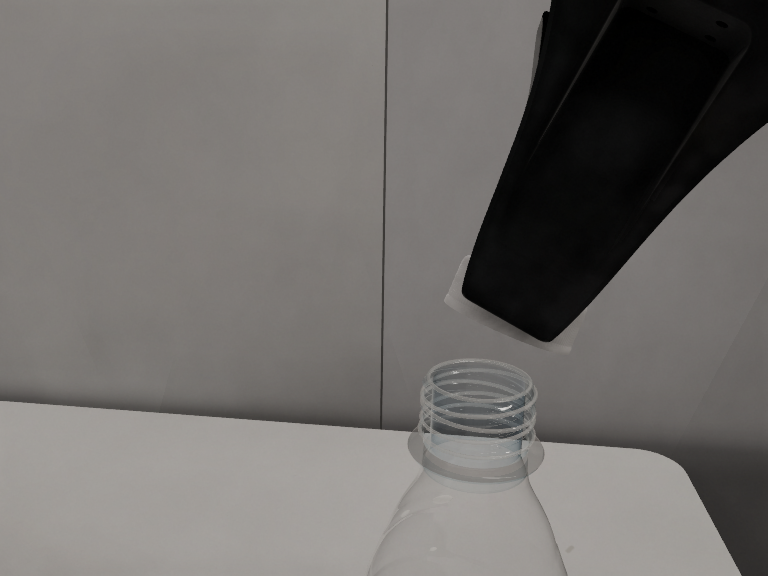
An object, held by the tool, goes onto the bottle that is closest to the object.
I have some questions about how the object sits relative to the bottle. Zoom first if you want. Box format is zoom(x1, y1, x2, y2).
zoom(380, 230, 630, 480)
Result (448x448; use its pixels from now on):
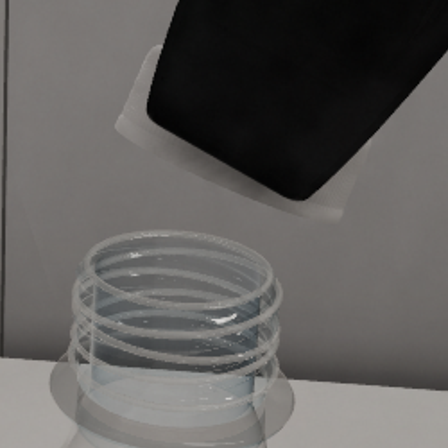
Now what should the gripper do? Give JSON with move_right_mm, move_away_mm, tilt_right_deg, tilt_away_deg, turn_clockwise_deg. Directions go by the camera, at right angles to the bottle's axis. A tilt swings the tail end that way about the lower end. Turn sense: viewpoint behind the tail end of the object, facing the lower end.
{"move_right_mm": -5.4, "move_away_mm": -5.8, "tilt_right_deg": -19, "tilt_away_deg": -12, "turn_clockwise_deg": 0}
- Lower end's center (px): x=225, y=172
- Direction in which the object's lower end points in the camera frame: [-0.38, 0.92, 0.12]
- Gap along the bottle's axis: 11 mm
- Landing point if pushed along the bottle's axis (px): x=219, y=251
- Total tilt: 22.8°
